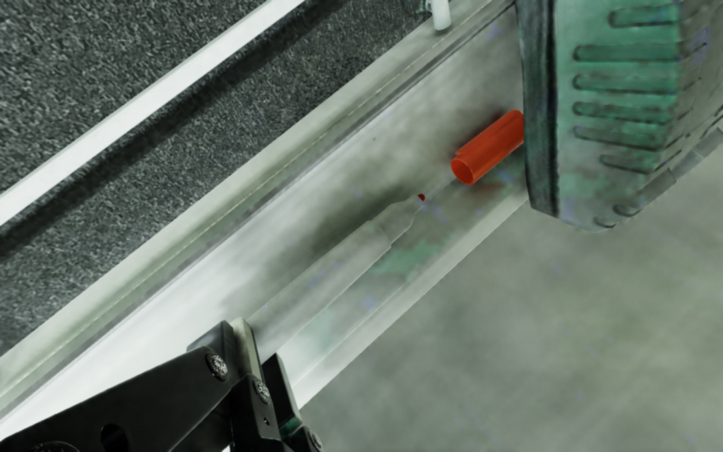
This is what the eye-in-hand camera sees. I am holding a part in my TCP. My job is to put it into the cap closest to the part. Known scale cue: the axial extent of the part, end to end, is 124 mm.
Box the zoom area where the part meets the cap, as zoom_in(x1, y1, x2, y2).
zoom_in(360, 70, 510, 220)
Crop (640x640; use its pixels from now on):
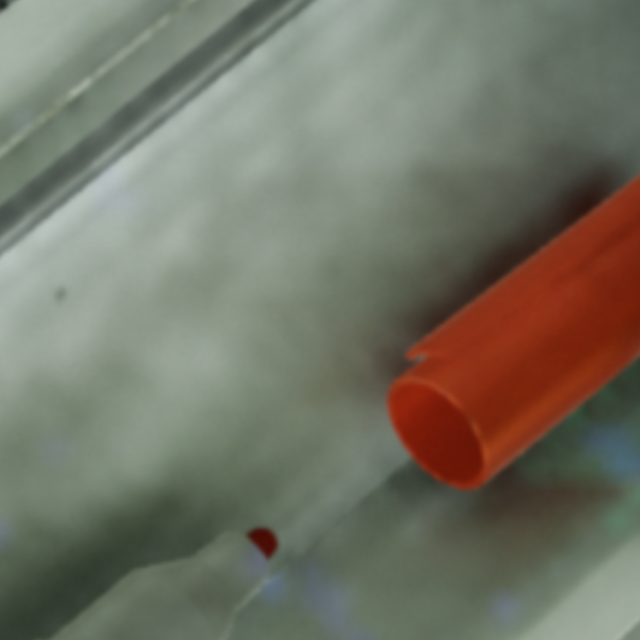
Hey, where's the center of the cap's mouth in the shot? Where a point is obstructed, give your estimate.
x=437, y=433
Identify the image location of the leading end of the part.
x=271, y=535
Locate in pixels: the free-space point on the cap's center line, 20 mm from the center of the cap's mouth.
x=311, y=531
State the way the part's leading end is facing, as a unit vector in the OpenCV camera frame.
[0.73, -0.61, 0.31]
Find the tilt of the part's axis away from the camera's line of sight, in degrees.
61°
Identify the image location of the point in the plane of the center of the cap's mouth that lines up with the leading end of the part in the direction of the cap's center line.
x=431, y=411
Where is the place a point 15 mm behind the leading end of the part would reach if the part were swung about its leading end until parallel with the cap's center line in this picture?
x=170, y=613
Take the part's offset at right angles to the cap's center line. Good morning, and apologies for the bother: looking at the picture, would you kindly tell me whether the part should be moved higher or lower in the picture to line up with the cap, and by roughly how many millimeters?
Lower, by 2.5 mm
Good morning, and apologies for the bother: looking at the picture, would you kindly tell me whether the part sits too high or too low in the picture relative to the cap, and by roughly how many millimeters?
Too high, by 2.5 mm
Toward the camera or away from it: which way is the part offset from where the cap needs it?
Toward
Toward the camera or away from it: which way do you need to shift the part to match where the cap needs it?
Away
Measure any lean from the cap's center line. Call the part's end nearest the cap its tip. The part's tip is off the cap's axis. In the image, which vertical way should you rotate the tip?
Down
